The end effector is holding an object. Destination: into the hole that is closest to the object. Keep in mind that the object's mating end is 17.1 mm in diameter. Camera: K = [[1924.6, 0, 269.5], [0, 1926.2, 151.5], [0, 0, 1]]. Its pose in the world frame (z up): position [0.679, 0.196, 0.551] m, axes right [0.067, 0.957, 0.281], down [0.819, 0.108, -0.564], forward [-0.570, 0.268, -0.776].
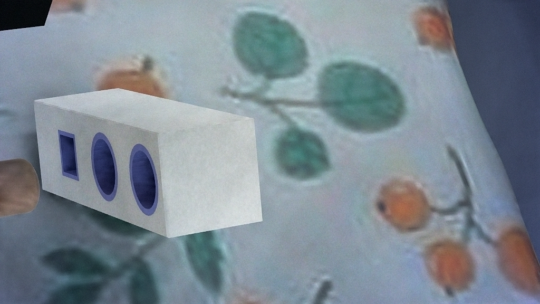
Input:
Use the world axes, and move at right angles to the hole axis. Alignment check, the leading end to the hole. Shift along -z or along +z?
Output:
-z
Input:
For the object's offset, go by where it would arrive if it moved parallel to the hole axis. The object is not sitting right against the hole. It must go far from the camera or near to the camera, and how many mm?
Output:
Far from the camera, by 5.1 mm.
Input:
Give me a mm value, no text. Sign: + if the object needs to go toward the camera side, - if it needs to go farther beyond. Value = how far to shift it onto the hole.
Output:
-5.1
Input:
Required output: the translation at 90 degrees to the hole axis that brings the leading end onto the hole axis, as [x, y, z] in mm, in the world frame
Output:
[-3.9, -1.2, -3.5]
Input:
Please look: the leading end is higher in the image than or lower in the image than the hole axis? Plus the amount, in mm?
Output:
1.7 mm lower
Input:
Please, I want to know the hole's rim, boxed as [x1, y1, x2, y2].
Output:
[93, 138, 115, 195]
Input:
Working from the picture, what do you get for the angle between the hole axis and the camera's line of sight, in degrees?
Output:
70
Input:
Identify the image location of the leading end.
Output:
x=36, y=183
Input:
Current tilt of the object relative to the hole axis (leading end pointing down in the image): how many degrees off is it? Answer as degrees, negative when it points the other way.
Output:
0
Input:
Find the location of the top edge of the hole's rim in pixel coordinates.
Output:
x=99, y=138
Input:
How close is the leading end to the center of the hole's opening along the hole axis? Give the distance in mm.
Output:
24.9 mm
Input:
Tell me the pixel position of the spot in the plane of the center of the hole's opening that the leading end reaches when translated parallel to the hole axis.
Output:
x=110, y=171
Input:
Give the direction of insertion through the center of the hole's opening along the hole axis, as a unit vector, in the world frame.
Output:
[-0.30, 0.95, 0.00]
